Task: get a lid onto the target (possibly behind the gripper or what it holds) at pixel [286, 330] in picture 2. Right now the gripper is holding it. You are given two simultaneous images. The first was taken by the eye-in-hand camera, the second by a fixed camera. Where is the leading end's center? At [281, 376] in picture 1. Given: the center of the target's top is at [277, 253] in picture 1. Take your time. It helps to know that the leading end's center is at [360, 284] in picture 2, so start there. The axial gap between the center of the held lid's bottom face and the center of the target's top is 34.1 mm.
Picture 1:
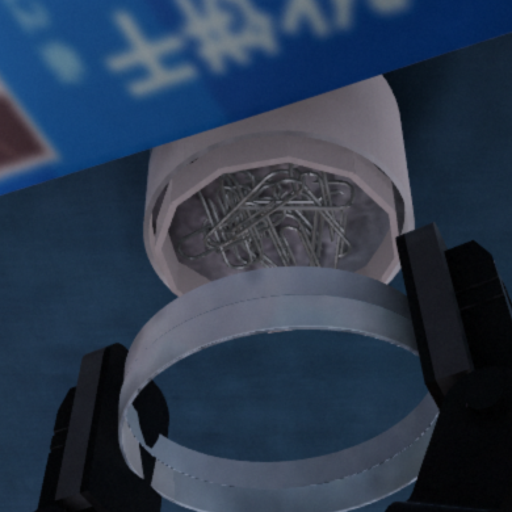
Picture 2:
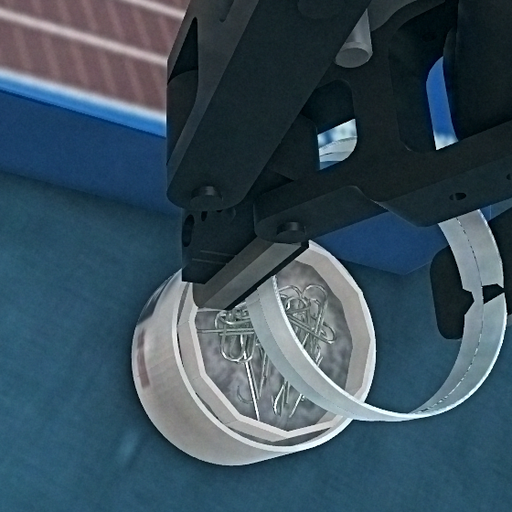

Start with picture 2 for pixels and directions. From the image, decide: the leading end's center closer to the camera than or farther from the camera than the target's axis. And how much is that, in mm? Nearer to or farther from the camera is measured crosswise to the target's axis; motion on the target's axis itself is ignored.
Farther, 2 mm
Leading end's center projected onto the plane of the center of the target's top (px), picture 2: [290, 320]
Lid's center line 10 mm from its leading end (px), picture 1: [286, 421]
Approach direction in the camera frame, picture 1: [0.03, -0.78, 0.63]
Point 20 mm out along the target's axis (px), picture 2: [324, 311]
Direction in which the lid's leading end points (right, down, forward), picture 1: [-0.03, -0.77, 0.63]
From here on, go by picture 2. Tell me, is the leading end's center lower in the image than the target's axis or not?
No
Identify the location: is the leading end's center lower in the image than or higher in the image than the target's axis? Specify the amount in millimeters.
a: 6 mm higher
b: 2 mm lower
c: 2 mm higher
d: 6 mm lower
c
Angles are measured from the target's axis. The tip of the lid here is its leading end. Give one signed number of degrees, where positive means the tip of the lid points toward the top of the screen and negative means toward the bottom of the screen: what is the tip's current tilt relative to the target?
3
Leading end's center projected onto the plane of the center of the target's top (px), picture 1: [277, 243]
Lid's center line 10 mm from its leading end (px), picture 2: [387, 273]
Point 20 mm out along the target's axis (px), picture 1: [279, 327]
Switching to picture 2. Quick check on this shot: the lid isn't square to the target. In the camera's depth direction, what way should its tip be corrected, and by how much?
Away from the camera, 2°
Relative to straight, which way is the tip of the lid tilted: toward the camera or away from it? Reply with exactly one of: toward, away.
toward
